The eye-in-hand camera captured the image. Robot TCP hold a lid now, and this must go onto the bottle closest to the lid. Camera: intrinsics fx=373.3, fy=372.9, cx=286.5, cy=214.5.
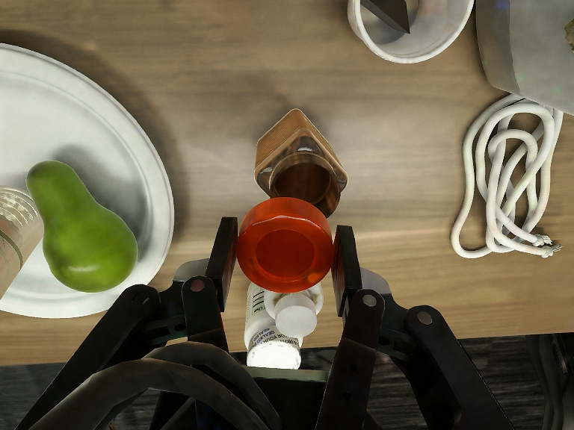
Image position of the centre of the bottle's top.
(305, 194)
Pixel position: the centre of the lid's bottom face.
(285, 238)
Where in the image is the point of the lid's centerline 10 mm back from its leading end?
(285, 249)
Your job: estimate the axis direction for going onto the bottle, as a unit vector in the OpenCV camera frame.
[-0.04, -0.43, 0.90]
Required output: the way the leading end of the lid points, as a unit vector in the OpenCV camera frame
[0.01, -0.48, 0.87]
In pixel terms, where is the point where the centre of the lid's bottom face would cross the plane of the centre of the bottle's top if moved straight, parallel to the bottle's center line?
(283, 217)
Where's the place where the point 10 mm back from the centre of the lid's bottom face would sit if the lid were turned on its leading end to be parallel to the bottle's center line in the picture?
(286, 248)
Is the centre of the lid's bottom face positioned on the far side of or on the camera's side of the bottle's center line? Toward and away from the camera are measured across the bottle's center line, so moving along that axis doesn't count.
far side
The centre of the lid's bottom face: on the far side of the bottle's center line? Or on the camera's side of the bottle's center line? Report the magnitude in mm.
11 mm to the far side
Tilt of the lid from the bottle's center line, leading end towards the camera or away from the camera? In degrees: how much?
3 deg towards
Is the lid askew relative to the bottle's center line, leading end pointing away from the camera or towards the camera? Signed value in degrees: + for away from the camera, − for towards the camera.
-3
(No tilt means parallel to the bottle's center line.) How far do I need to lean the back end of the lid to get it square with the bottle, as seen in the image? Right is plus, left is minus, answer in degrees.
3°
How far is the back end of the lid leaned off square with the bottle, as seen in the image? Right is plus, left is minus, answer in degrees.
-3°
